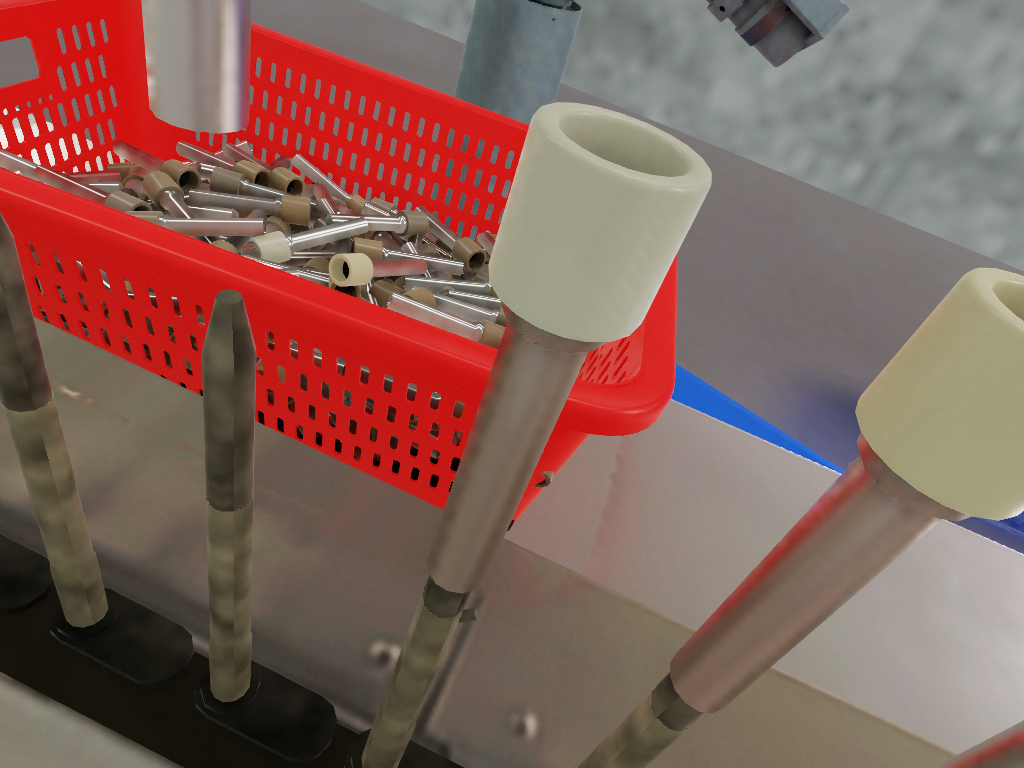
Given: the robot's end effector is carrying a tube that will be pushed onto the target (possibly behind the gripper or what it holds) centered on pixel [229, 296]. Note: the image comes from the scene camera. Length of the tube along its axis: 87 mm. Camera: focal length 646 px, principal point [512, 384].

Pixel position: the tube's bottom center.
[201, 114]

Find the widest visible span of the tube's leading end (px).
99

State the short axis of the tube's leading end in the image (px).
34

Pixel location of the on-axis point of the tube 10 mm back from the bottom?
[198, 34]

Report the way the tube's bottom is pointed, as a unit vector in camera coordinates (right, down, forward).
[-0.27, 0.75, 0.61]

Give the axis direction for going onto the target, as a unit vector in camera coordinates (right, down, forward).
[-0.27, 0.73, 0.63]

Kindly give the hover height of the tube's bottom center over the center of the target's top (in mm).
28.9

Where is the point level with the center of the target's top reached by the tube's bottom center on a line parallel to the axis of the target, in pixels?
[206, 289]

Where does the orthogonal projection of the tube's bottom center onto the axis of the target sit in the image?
[228, 123]

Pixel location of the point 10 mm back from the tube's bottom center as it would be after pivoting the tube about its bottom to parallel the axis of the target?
[198, 35]

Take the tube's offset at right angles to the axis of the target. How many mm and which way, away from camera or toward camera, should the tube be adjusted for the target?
1.7 mm toward the camera.

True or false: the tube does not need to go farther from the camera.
True

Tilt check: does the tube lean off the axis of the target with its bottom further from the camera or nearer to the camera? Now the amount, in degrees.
1 degree nearer

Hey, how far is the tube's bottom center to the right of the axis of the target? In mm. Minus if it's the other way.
-3.3

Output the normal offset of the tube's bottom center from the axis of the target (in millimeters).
3.8
